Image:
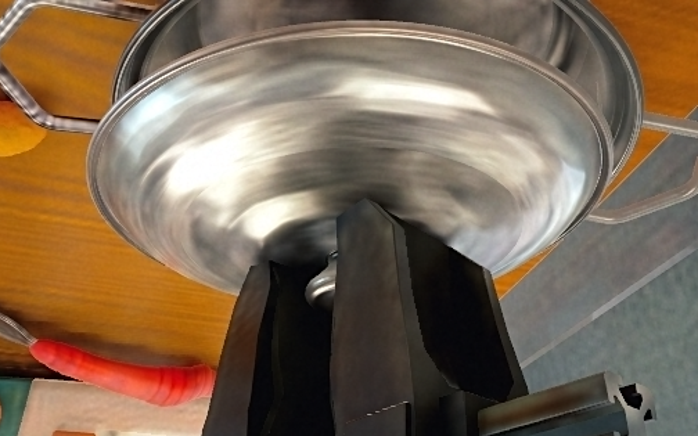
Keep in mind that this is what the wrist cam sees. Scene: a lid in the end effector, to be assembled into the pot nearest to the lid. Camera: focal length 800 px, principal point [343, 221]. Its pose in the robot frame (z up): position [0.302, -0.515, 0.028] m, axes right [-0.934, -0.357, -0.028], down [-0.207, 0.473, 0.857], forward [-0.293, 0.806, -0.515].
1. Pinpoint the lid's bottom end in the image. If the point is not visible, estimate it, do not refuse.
[351, 186]

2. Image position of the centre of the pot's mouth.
[373, 150]

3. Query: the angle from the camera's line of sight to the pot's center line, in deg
54°

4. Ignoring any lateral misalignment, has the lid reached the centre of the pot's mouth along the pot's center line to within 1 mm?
No

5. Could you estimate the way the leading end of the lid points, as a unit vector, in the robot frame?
[0.07, -0.03, -1.00]

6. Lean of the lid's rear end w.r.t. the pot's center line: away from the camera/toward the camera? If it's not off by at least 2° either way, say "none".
Away

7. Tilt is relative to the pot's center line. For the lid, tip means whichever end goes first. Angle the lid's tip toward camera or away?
away

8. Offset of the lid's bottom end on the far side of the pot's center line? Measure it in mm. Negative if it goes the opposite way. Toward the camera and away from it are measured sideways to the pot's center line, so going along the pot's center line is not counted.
-0.1

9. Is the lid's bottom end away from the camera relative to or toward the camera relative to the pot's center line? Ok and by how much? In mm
Toward, 0.1 mm

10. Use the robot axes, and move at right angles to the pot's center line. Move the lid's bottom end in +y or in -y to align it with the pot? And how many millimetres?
-y, 1.4 mm

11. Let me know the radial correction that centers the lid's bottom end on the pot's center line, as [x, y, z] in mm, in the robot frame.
[-3.9, -1.4, 0.0]

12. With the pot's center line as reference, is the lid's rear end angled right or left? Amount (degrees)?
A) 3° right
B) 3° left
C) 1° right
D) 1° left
A

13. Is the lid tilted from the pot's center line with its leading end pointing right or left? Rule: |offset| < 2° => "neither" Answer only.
Left

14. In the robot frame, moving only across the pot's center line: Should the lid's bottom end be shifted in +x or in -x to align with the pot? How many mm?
-x, 3.9 mm
